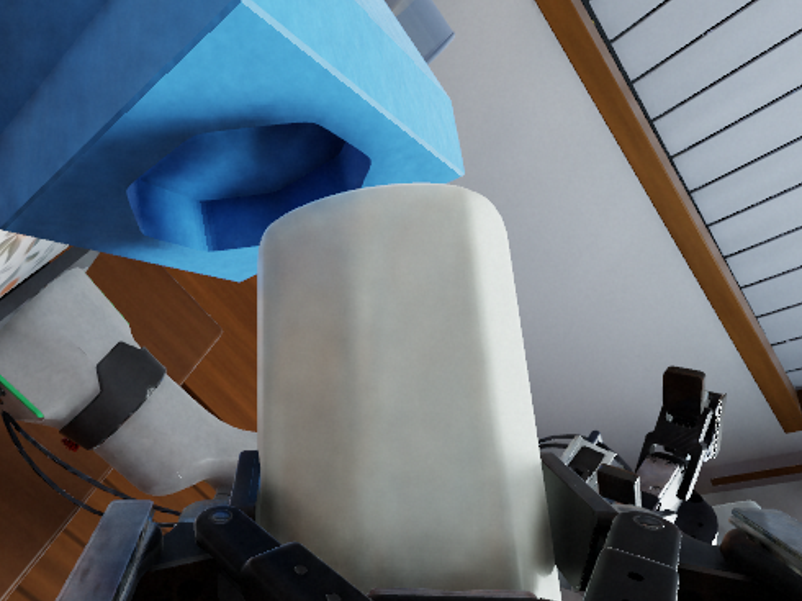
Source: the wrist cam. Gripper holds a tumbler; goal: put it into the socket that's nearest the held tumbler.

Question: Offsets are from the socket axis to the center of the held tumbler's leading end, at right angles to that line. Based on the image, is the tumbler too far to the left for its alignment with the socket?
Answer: No

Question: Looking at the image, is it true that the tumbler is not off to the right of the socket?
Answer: No

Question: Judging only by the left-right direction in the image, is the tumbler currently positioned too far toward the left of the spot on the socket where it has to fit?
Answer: No

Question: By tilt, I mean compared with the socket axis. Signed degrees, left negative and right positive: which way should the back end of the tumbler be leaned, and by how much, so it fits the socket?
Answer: +6°

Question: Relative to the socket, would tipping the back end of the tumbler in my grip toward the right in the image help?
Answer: Yes

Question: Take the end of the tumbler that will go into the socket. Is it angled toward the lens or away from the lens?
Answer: Toward the lens

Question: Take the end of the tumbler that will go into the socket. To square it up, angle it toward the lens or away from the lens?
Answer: Away from the lens
